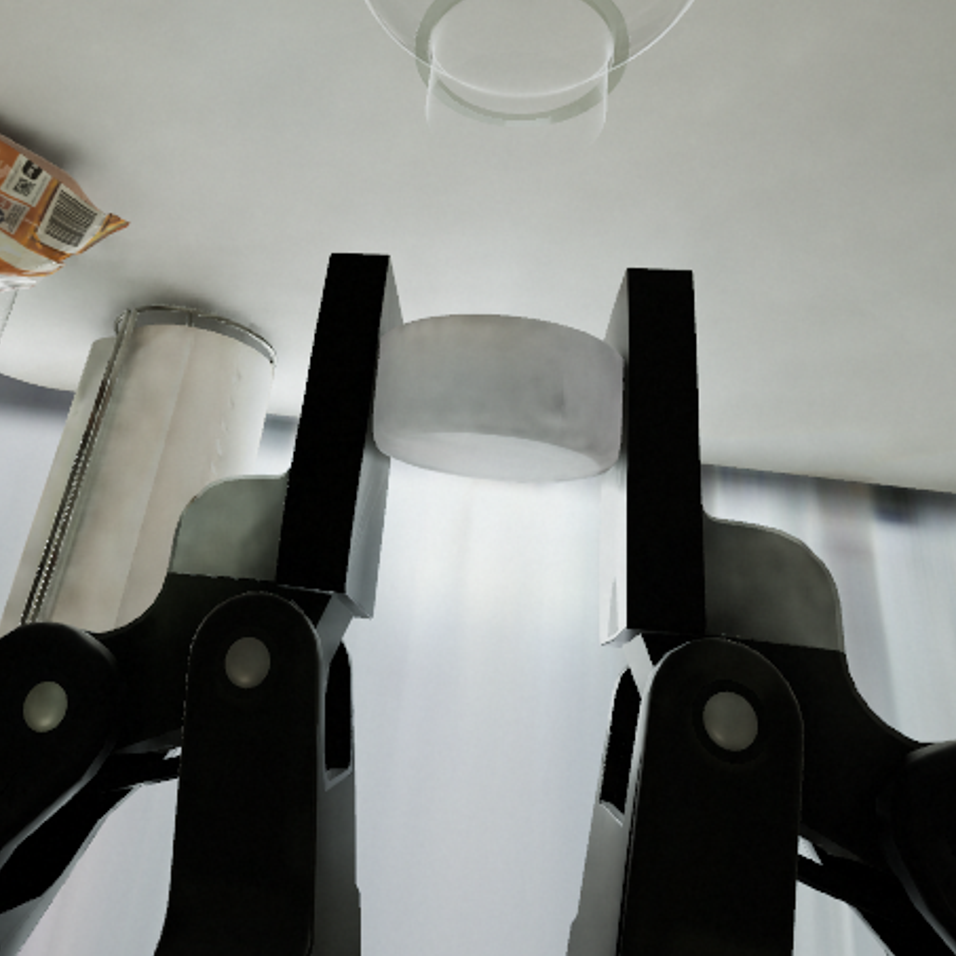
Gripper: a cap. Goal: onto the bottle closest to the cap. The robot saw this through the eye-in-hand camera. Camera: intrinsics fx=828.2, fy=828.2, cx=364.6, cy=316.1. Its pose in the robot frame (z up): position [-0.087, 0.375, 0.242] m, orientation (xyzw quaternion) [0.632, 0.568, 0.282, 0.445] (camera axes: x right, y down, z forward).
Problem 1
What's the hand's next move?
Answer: Swing the cap's tail end 5° nearer to the camera, pivoting on its leading end. Move the cap 5.7 mm nearer to the camera. Then guide it straight on.
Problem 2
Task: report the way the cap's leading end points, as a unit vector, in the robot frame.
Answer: [-0.10, 0.00, -1.00]
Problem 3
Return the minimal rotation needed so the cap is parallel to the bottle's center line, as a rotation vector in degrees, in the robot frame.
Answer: [0, -6, 0]
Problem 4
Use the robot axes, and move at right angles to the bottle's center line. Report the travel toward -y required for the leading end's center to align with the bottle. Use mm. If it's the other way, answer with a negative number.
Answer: 0.1
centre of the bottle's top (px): [513, 117]
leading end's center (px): [497, 359]
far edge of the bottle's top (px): [508, 172]
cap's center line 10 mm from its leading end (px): [491, 444]
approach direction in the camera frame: [0.15, -0.88, 0.44]
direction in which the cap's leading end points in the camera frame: [0.13, -0.92, 0.36]
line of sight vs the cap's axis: 71°
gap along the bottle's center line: 31.0 mm
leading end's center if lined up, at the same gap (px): [493, 337]
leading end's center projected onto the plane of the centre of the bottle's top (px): [515, 146]
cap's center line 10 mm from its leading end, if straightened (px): [490, 441]
